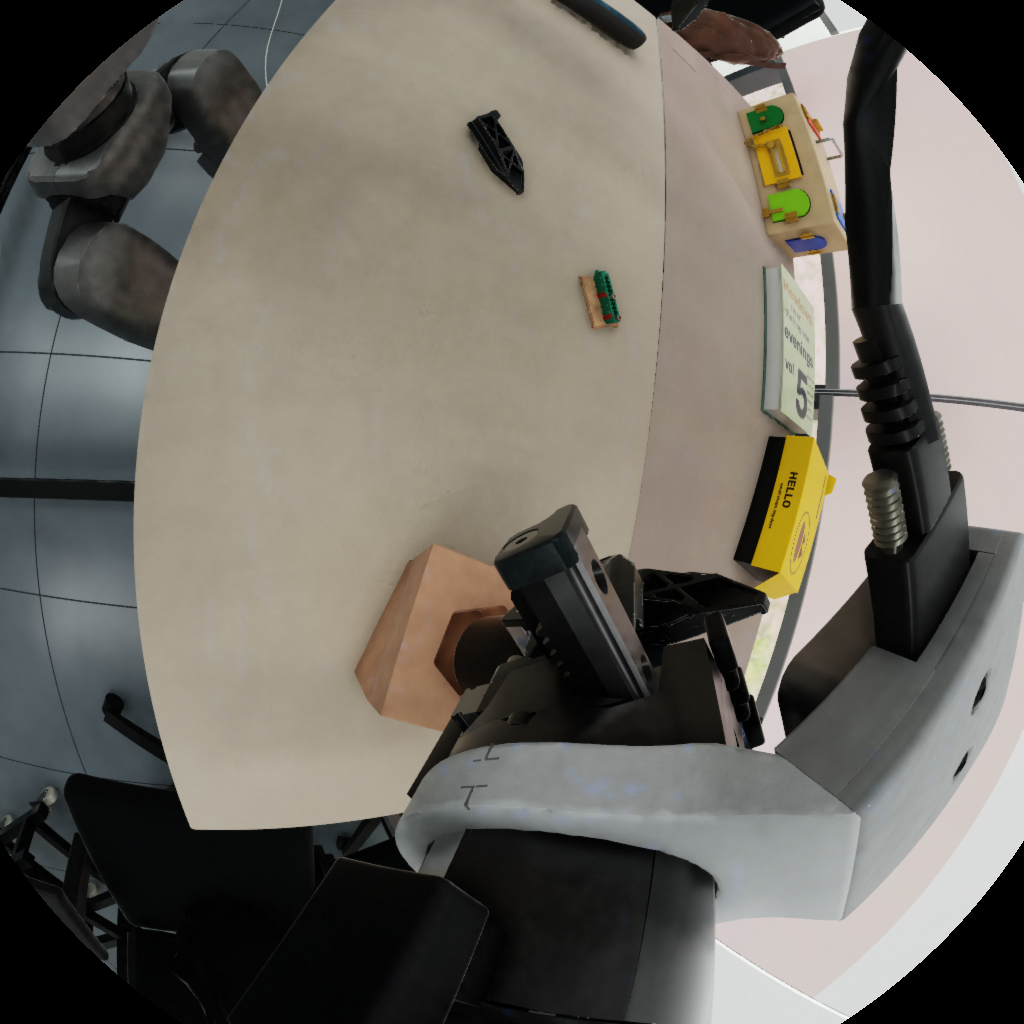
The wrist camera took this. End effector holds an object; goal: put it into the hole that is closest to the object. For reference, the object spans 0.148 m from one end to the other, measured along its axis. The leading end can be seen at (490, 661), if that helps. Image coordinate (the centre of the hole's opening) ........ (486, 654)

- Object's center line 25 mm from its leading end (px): (521, 663)
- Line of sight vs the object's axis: 38°
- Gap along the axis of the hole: 9 mm
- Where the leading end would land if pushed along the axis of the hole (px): (484, 660)
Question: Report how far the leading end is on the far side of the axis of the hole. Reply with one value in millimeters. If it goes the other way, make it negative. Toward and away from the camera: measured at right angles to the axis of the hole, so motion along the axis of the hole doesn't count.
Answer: -1
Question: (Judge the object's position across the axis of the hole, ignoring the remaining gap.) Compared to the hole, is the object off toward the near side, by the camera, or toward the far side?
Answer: Toward the near side, 1 mm.
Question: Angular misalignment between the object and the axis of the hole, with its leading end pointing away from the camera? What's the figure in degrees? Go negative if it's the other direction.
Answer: -14
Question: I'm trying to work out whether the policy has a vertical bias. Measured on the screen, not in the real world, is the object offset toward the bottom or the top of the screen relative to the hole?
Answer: Bottom
